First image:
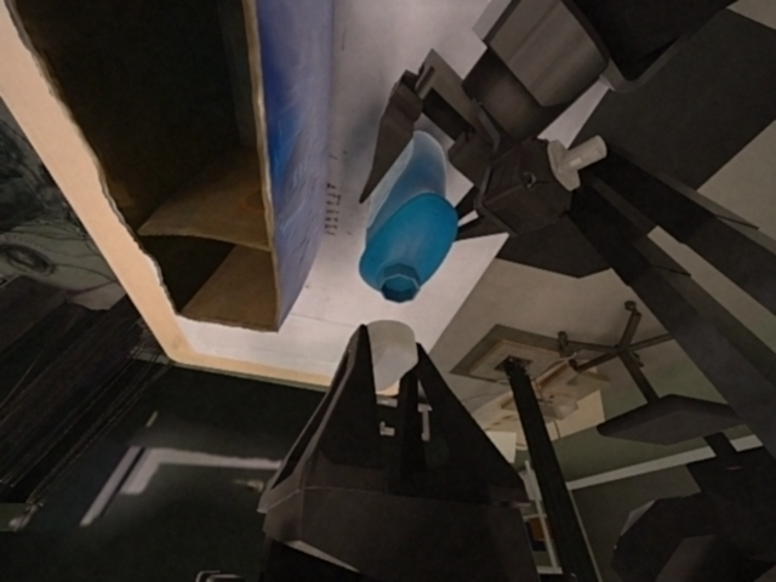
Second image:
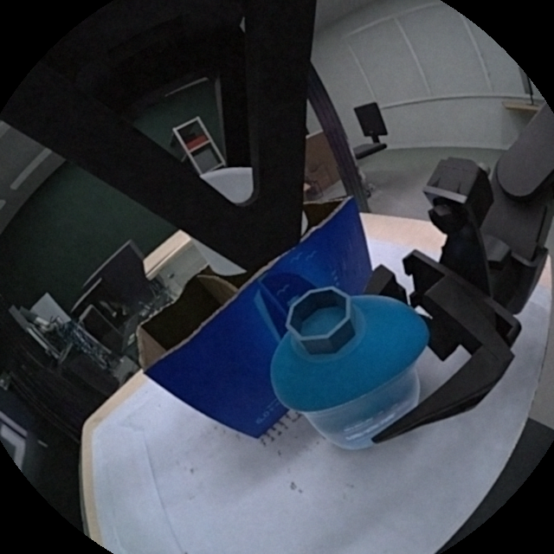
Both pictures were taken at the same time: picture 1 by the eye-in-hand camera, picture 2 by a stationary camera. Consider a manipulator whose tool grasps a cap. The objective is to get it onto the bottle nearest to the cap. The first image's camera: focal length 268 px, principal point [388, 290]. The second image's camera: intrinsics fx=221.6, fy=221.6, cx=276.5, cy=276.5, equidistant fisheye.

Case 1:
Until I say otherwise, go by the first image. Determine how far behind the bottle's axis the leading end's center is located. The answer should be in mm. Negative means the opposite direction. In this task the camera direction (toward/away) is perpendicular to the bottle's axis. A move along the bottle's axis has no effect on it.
+3.1
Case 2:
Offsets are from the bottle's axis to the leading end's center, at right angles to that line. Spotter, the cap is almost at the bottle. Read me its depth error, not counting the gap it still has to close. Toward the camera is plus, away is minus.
-3.1 mm
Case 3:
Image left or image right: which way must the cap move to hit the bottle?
Image right
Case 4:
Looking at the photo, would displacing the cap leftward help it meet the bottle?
No
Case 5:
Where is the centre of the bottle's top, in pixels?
[399, 289]
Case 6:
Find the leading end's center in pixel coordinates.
[386, 337]
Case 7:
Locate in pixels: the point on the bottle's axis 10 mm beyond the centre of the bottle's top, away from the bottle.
[398, 301]
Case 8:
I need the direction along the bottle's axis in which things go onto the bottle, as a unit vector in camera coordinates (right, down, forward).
[0.05, -0.70, 0.71]
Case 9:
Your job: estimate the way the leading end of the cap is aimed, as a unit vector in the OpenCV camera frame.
[0.00, -0.69, 0.72]
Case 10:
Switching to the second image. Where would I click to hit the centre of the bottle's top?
[317, 311]
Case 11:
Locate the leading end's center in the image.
[256, 239]
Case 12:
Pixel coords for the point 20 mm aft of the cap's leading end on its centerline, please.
[225, 179]
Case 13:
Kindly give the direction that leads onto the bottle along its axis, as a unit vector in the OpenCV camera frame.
[0.43, 0.73, 0.53]
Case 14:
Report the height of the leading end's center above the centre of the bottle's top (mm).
35.1 mm
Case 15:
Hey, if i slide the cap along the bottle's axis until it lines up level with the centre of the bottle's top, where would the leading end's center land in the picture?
[301, 314]
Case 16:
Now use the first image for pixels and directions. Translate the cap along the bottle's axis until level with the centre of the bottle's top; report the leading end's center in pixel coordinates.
[389, 292]
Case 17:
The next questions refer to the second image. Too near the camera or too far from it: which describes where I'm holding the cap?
Too far from it.
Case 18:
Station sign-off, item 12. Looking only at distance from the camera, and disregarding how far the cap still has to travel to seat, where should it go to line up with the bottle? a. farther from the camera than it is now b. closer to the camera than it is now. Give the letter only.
b
